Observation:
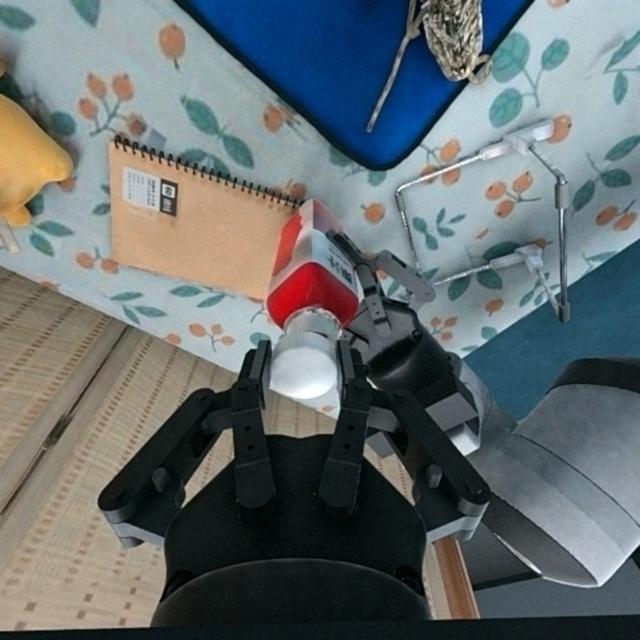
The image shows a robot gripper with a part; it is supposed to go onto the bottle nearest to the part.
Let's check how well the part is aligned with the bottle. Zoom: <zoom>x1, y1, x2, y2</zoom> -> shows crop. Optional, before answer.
<zoom>240, 290, 380, 430</zoom>
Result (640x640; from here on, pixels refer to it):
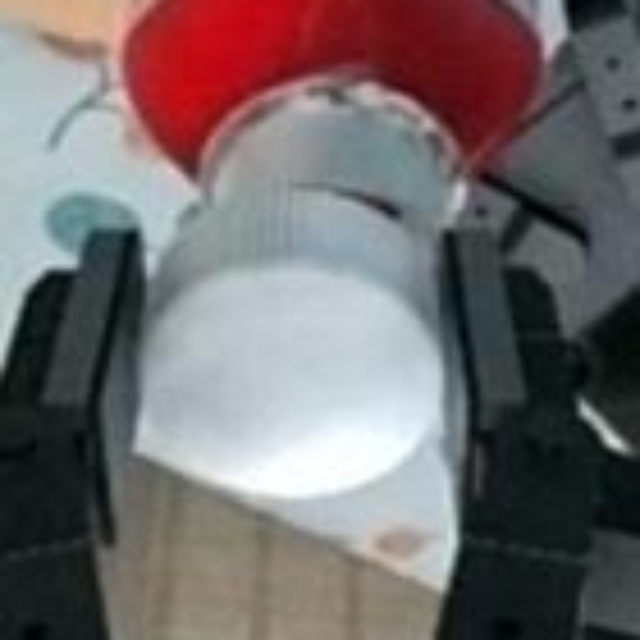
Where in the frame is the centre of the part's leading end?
[293, 309]
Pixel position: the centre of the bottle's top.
[331, 268]
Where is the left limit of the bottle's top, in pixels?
[214, 267]
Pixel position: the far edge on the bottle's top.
[328, 347]
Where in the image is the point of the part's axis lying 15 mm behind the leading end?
[291, 380]
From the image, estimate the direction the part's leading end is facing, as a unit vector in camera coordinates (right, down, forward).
[-0.02, -0.52, 0.85]
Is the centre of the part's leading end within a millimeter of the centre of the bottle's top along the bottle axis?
no
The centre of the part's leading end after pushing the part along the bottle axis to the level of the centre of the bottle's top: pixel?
[294, 270]
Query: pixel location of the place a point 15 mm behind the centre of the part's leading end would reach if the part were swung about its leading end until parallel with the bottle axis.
[291, 392]
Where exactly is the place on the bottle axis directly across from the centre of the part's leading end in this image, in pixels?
[330, 306]
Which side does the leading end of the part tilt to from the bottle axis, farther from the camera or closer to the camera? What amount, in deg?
farther, 9°
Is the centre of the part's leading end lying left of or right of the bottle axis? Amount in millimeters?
left, 5.2 mm
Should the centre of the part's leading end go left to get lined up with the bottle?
no
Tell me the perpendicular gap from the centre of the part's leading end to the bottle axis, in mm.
5.2 mm
